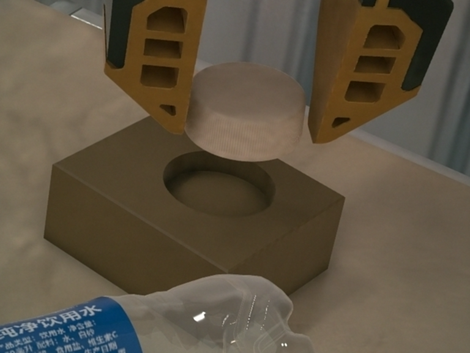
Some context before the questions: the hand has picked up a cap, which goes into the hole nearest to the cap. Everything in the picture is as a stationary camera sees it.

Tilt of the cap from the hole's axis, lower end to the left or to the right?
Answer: Right
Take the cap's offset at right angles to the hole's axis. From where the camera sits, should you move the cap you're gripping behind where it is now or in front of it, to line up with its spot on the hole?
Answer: Behind
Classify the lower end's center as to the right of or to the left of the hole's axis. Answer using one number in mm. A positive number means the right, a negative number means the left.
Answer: 4
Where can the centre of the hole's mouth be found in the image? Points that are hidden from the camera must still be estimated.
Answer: [219, 183]
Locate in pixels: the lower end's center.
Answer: [242, 128]
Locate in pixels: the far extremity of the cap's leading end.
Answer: [248, 98]
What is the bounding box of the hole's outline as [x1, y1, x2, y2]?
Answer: [163, 150, 275, 217]
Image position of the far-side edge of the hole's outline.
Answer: [225, 152]
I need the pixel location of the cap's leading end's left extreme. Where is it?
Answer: [183, 120]
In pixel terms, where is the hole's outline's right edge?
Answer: [275, 194]
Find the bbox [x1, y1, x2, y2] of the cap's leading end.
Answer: [183, 97, 301, 161]
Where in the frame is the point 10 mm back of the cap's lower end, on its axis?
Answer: [246, 100]
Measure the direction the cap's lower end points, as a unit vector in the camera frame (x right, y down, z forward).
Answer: [-0.11, 0.83, 0.55]
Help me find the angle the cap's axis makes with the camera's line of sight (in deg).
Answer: 58.2
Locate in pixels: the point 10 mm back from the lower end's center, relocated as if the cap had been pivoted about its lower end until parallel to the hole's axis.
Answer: [248, 100]
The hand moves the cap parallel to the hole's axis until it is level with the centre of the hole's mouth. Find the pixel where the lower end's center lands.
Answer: [226, 212]
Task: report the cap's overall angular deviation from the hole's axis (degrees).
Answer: 3.3
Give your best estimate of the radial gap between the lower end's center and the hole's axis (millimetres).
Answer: 16
